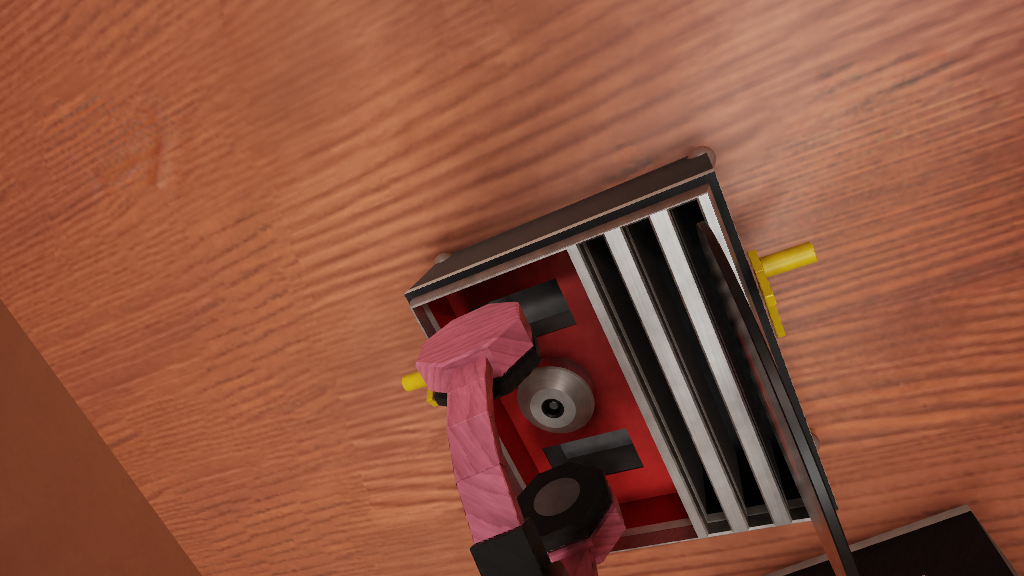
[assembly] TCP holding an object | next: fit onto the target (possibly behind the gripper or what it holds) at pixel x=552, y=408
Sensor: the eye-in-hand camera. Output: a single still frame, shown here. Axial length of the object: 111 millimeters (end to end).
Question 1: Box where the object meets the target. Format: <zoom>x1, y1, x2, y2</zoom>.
<zoom>370, 236, 710, 576</zoom>
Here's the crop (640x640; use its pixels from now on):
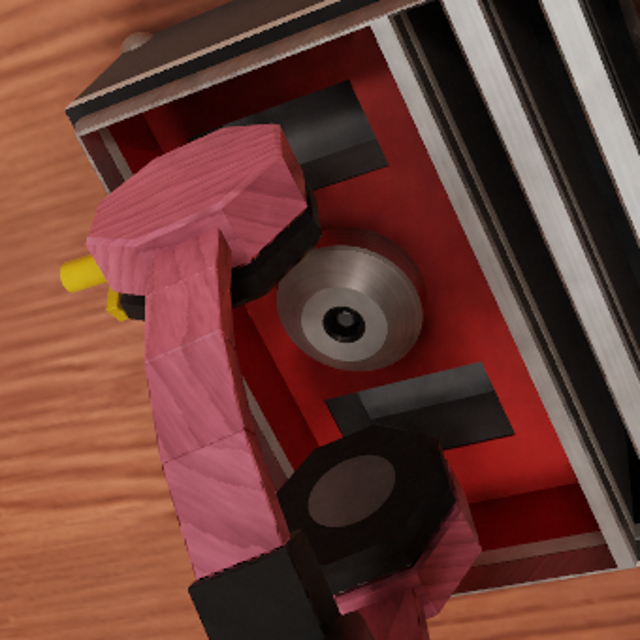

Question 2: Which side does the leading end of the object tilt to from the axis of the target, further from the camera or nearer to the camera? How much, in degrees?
Further, 8.6°

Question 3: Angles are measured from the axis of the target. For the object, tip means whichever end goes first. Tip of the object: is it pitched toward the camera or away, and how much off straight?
Away, 8.6°

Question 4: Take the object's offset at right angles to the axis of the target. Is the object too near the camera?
Yes

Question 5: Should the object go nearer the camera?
No

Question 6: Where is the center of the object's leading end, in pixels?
[289, 330]

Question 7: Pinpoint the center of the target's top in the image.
[343, 324]

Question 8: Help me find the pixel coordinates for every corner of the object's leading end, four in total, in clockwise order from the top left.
[147, 160], [230, 122], [416, 482], [340, 512]

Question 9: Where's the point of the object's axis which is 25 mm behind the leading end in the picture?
[293, 389]

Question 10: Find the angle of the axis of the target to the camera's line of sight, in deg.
35.9°

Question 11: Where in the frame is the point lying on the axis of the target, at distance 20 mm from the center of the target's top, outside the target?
[329, 373]

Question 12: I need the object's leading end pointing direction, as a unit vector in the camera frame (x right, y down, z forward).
[-0.01, -0.31, 0.95]

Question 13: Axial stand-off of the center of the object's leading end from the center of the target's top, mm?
12.5 mm

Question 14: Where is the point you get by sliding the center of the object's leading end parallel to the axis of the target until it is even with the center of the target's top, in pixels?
[300, 301]

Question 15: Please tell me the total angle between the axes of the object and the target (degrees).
15.3°
